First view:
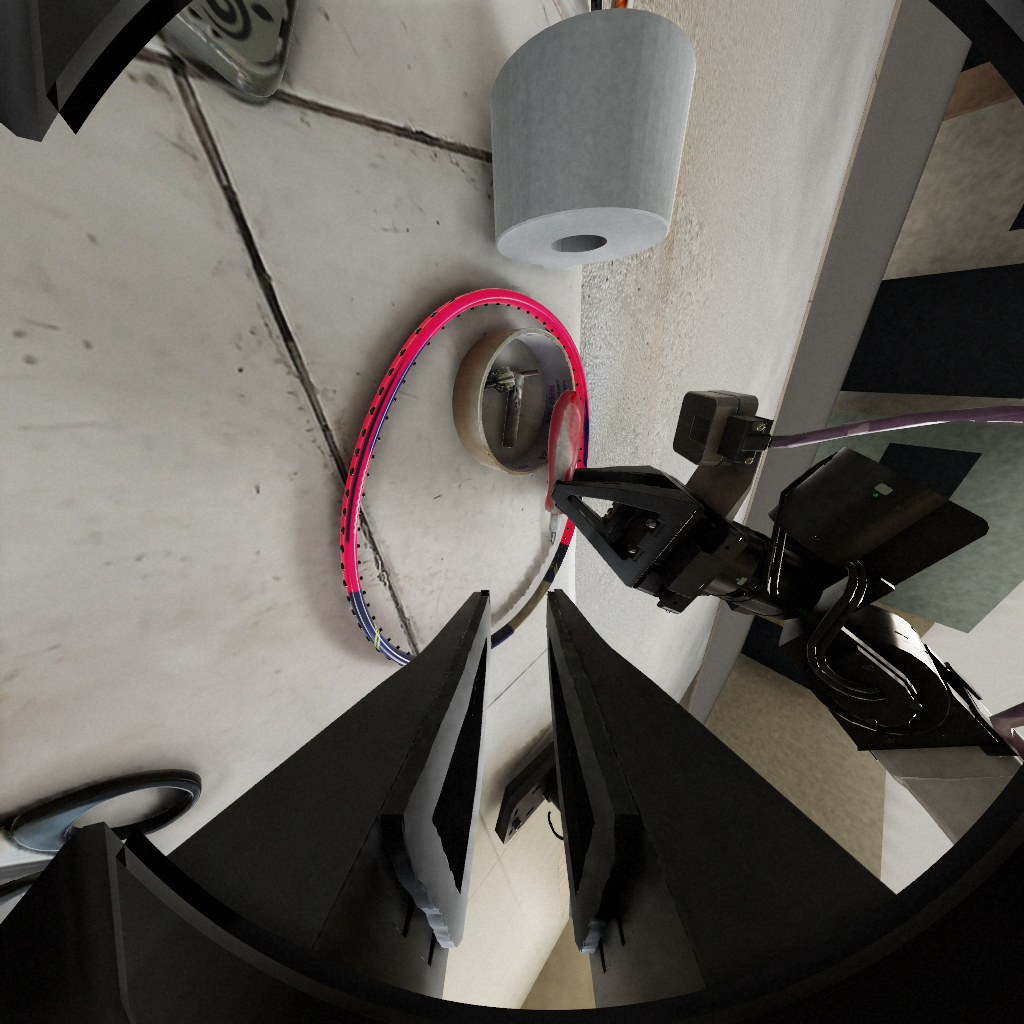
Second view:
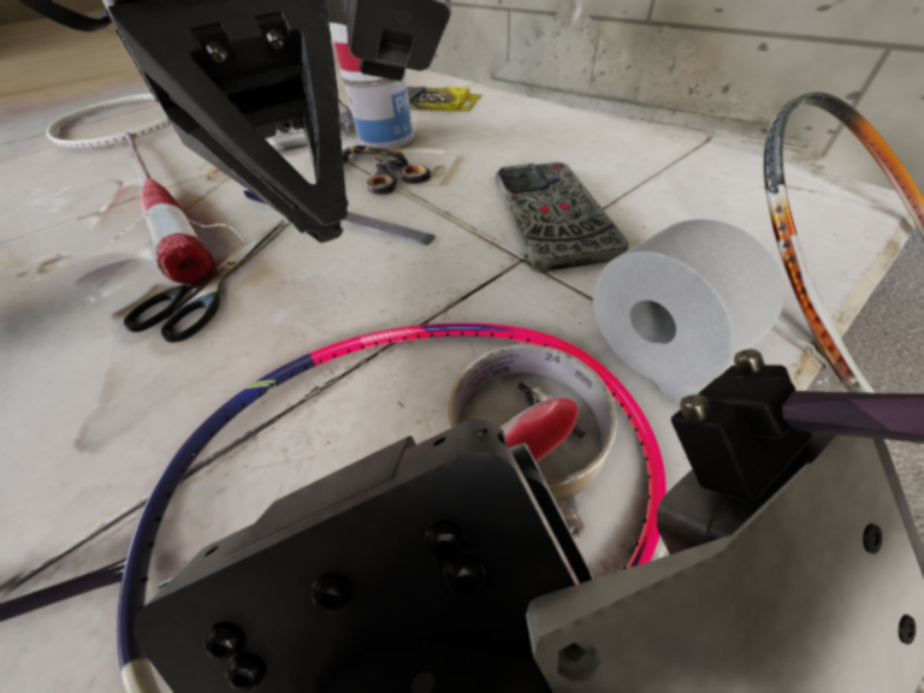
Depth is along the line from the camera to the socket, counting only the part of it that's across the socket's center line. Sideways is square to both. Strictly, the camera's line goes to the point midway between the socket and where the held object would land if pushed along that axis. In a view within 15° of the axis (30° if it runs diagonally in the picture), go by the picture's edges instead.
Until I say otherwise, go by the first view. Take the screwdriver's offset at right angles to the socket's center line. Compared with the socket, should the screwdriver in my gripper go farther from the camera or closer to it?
It should go closer to the camera.

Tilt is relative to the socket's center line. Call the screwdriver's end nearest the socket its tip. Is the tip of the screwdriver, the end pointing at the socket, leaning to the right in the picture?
Yes

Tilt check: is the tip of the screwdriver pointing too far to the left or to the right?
right

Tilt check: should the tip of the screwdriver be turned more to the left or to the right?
left
